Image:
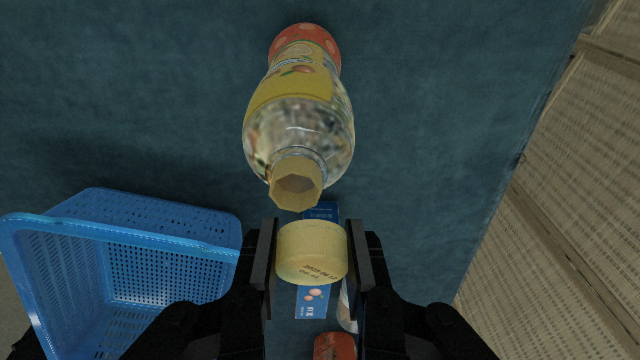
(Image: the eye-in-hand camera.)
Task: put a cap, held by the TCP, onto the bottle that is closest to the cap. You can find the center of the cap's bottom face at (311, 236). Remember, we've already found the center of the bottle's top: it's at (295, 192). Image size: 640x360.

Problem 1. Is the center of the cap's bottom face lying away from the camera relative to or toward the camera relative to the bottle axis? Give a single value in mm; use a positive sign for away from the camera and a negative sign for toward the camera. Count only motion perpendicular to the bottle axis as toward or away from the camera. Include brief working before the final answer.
Leading end at (311, 236), bottle at (295, 192)
Gap along the axis ≈ 19.1 mm
Pushed straight on, it lands at (312, 207)
Its miss has a component of 14.3 px away from the camera
Scale that way ≈ 1.58 px/mm
Offset = 14.3 / 1.58 = 9.1 mm
Final answer: +9.1
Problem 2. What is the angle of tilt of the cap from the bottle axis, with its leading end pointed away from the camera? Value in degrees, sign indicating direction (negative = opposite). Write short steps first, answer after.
Leading end at (311, 236)
10 mm back along its center line: (311, 258)
If it were straight, that would be at (311, 254)
The difference has a component of 3.9 px away from the camera
At about 1.56 px/mm, that's 3.9 / 1.56 = 2.5 mm
Its rear end leans asin(2.5 / 10) = 14° that way, so its leading end points toward the camera
Final answer: -14
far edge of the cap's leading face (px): (310, 252)
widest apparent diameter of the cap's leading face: 70 px
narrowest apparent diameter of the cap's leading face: 33 px
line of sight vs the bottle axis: 40°
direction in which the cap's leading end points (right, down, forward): [-0.01, -0.79, 0.62]
